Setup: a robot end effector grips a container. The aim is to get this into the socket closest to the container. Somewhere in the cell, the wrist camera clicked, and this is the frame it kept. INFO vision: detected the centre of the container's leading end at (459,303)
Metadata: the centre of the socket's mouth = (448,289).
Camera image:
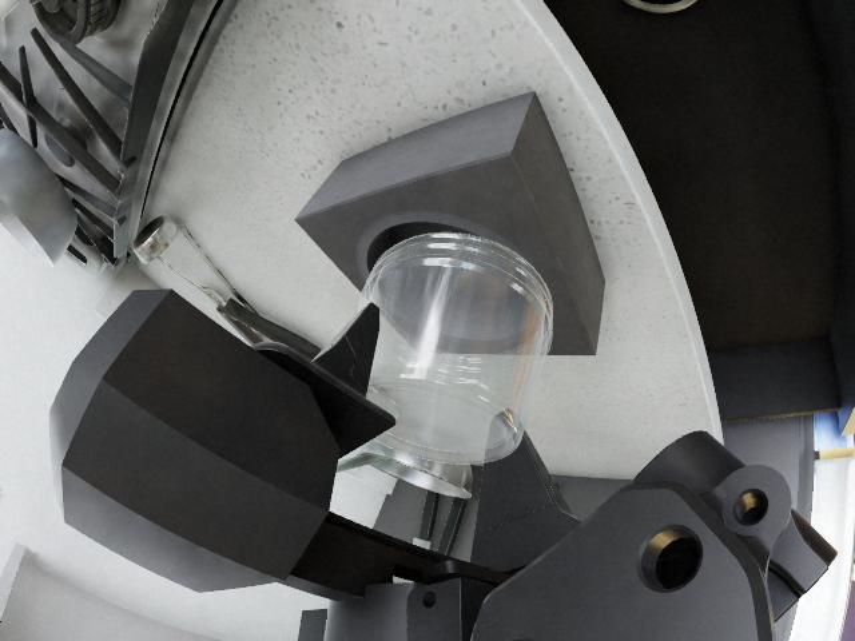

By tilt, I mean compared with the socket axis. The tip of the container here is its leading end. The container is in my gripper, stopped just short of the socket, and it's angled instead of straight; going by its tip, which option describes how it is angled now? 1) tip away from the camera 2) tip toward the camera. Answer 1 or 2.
1

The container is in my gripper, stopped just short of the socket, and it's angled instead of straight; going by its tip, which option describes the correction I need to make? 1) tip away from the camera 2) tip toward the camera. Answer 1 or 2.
2

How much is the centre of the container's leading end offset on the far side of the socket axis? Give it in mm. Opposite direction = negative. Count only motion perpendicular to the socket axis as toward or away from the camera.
-5.2

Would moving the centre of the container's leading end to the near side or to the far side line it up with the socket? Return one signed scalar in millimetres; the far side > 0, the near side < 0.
5.2
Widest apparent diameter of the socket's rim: 179 px
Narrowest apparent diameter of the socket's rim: 104 px
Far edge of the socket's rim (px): (433,329)
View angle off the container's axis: 48 degrees
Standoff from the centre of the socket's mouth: 8.4 mm
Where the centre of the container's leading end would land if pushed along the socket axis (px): (465,289)
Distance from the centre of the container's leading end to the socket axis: 8.9 mm
